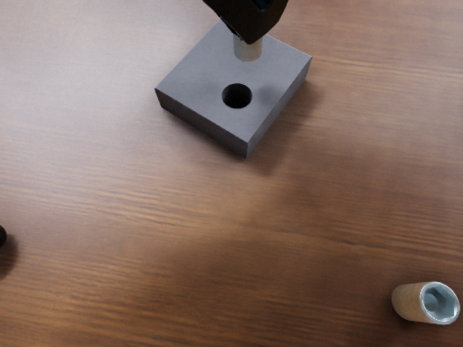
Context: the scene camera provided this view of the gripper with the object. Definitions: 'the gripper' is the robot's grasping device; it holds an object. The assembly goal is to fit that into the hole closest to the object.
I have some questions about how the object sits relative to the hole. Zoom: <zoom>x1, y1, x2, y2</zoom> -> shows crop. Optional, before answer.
<zoom>180, 20, 280, 120</zoom>
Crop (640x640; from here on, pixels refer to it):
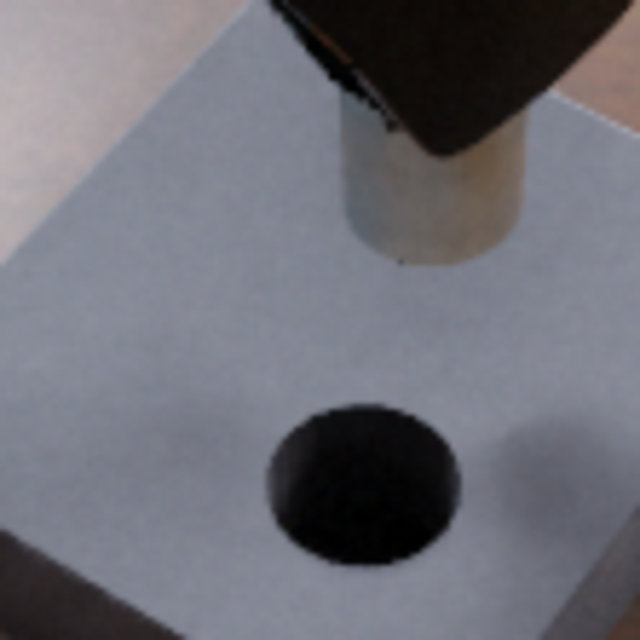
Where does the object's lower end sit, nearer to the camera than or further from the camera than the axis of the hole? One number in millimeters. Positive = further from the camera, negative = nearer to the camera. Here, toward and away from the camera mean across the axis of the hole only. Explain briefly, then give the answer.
Lower end at [432, 206], hole at [363, 484]
Gap along the axis ≈ 16.4 mm
Pushed straight in, it lands at [422, 365]
Its miss has a component of 121.0 px further from the camera
Scale that way ≈ 10.69 px/mm
Offset = 121.0 / 10.69 = 11.3 mm
Answer: 11.3
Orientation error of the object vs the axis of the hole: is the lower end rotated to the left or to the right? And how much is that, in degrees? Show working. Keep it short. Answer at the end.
Lower end at [432, 206]
10 mm back along its center line: [434, 82]
If it were straight, that would be at [439, 90]
The difference has a component of 4.4 px to the left
At about 15.45 px/mm, that's 4.4 / 15.45 = 0.3 mm
Its back end leans asin(0.3 / 10) = 2° that way, so its lower end points to the right
Answer: 2 degrees right
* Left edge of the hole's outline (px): [265, 480]
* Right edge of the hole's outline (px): [461, 487]
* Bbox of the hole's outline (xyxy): [266, 404, 460, 566]
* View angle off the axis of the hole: 37 degrees
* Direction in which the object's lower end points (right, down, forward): [0.03, 0.44, 0.90]
